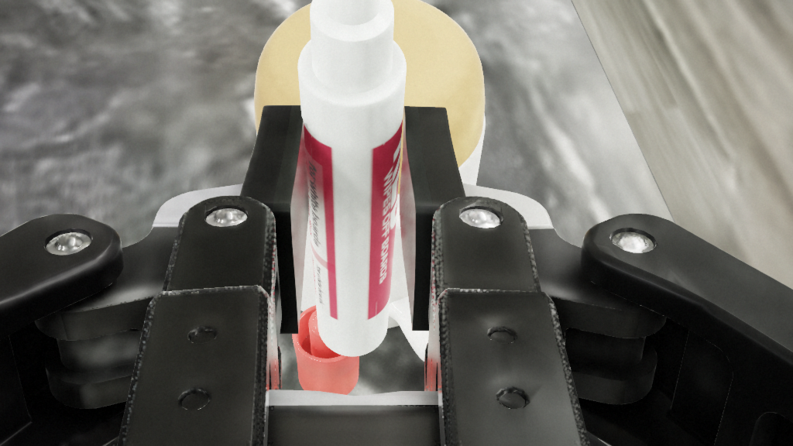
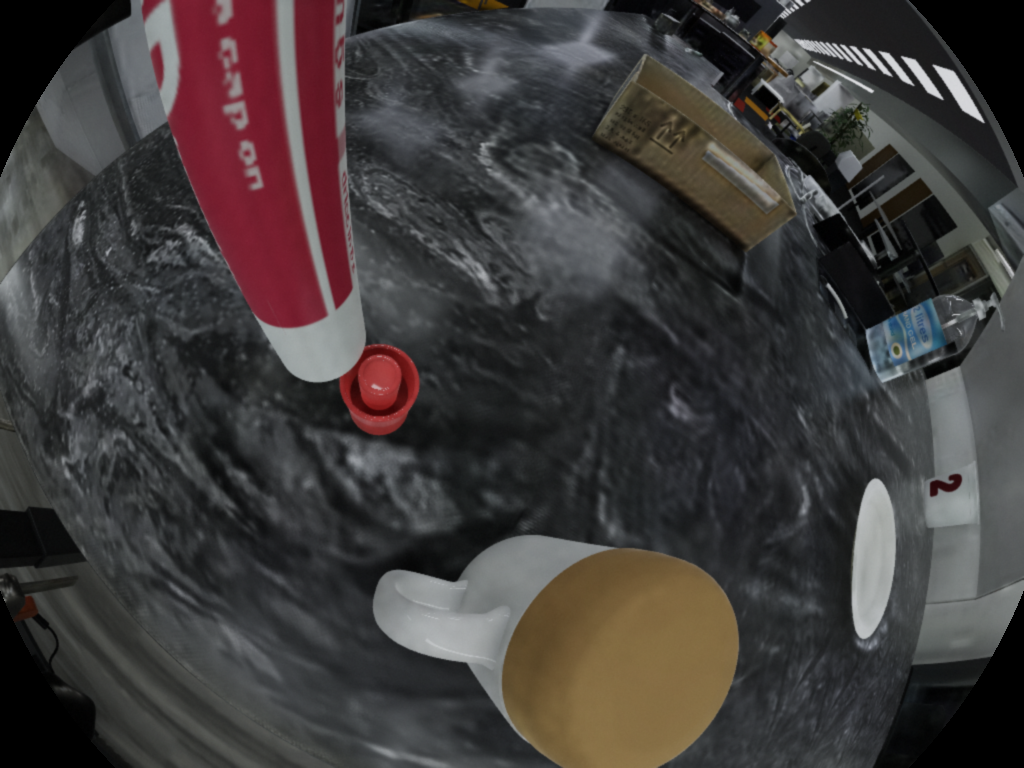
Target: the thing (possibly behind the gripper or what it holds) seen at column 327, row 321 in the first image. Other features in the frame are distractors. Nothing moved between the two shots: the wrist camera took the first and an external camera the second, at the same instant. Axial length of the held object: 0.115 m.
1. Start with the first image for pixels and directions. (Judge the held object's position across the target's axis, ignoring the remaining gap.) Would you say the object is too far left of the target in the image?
No
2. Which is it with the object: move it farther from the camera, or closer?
Move it farther from the camera, 9.4 mm.
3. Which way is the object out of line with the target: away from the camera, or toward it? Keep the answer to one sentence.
It is out of line toward the camera.
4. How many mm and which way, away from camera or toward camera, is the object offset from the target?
9.4 mm toward the camera.
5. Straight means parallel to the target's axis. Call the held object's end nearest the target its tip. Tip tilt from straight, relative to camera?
7.4° away from the camera.
